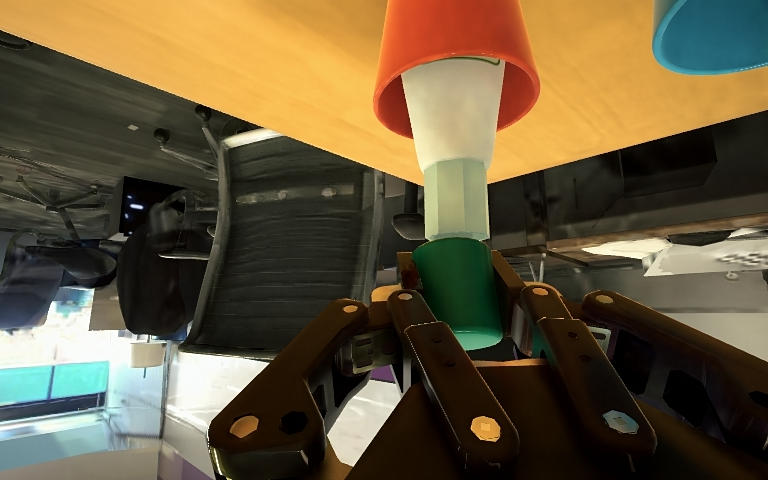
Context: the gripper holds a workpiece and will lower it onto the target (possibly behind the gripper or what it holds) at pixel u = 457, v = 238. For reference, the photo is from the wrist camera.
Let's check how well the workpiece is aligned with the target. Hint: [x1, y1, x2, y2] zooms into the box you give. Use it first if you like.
[370, 190, 550, 370]
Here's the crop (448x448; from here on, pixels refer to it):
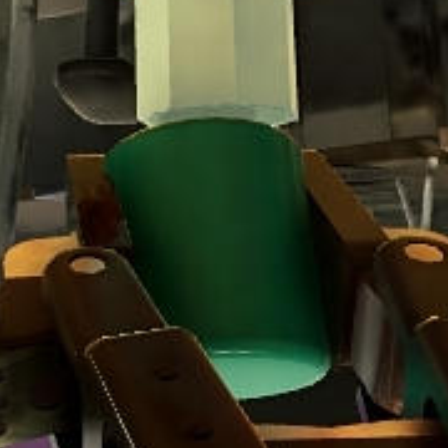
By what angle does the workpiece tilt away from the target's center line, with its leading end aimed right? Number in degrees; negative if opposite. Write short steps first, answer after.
Leading end at (199, 159)
30 mm back along its center line: (216, 328)
If it were straight, that would be at (205, 335)
The difference has a component of 11.9 px right
At about 6.2 px/mm, that's 11.9 / 6.2 = 1.9 mm
Its tail end leans asin(1.9 / 30) = 4° that way, so its leading end points left
Answer: -4
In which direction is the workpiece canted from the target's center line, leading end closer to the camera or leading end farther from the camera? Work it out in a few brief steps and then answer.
If it were straight, the workpiece would be seen about 81° from end-on
It's seen about 65° from end-on
Its tail end leans 81 - 65 = 16° closer to the camera, so its leading end points farther from the camera
Answer: Farther
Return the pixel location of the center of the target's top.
(217, 119)
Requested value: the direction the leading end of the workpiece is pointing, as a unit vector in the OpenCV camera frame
[-0.01, -0.88, 0.47]
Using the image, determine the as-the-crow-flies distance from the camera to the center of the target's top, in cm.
17.4 cm
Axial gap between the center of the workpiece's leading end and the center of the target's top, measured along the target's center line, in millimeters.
8.1 mm
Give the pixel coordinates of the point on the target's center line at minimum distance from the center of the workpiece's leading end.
(219, 163)
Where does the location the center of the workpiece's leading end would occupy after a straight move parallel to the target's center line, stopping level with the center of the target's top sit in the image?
(197, 114)
